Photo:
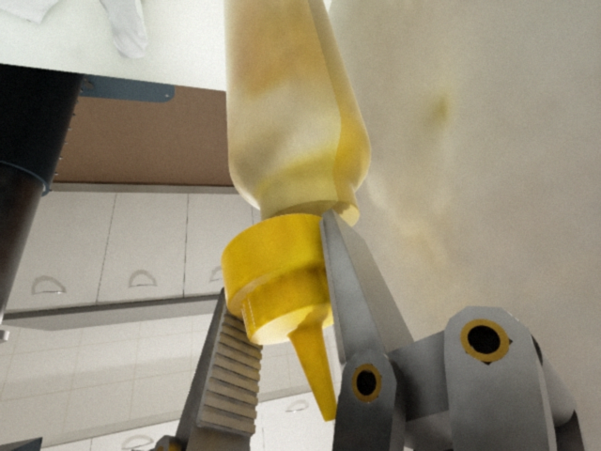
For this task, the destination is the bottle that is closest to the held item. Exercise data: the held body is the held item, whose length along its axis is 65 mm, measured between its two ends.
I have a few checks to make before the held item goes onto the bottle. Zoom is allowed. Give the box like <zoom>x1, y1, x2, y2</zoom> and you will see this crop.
<zoom>120, 101, 470, 451</zoom>
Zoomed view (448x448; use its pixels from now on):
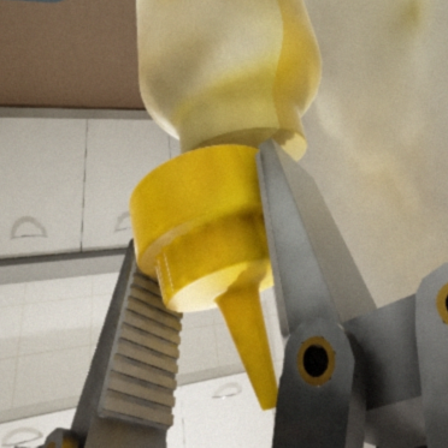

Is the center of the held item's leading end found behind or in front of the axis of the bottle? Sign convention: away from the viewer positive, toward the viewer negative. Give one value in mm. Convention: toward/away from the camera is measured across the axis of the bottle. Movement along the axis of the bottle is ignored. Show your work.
Leading end at (206, 193), bottle at (244, 160)
Gap along the axis ≈ 13.3 mm
Pushed straight on, it lands at (202, 159)
Its miss has a component of 6.5 px toward the viewer
Scale that way ≈ 1.07 px/mm
Offset = 6.5 / 1.07 = 6.1 mm
Answer: -6.1

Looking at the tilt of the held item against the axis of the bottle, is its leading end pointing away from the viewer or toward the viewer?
away

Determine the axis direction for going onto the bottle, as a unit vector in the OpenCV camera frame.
[-0.14, -0.90, 0.41]

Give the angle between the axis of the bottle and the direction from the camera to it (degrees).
66°
